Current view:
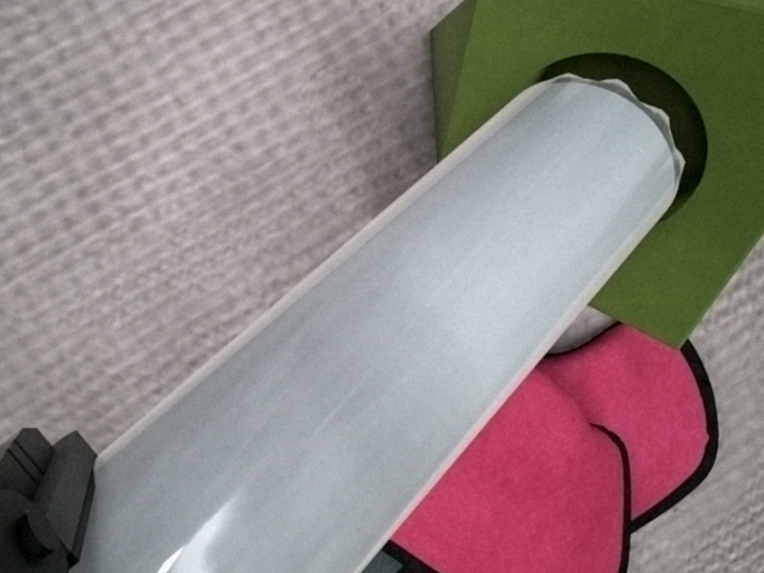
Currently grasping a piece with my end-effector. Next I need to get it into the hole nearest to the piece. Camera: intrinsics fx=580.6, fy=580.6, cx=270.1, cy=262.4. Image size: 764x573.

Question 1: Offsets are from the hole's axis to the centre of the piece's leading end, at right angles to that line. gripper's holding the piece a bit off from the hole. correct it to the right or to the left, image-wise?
to the left
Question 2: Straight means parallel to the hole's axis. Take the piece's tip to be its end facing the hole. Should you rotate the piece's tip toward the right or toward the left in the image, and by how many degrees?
Toward the left, 3°
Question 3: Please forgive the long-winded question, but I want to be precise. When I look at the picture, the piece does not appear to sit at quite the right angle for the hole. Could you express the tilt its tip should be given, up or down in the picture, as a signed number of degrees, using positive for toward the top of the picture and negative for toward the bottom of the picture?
-11°
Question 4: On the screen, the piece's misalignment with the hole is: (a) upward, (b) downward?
(a) upward
